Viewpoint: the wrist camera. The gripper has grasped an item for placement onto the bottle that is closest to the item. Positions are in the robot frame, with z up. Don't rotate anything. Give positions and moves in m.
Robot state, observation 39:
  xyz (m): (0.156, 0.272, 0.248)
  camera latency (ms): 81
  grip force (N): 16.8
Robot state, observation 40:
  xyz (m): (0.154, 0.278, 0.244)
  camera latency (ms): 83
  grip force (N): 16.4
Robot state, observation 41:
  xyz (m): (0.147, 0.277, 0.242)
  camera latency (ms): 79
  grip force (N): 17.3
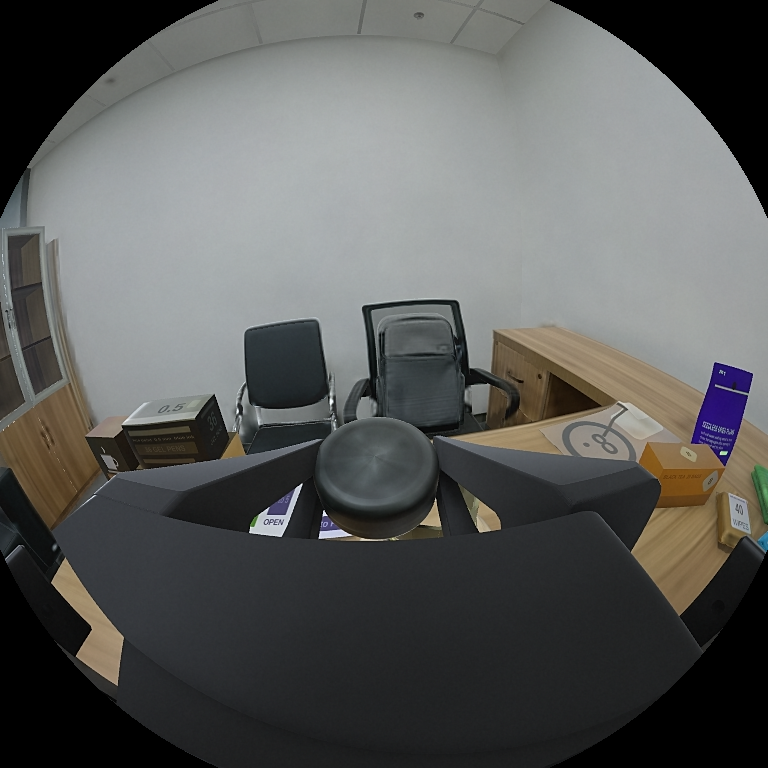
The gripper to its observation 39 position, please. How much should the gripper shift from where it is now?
(0.009, -0.005, 0.006)
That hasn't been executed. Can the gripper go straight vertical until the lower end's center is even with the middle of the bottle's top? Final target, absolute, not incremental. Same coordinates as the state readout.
(0.147, 0.277, 0.236)
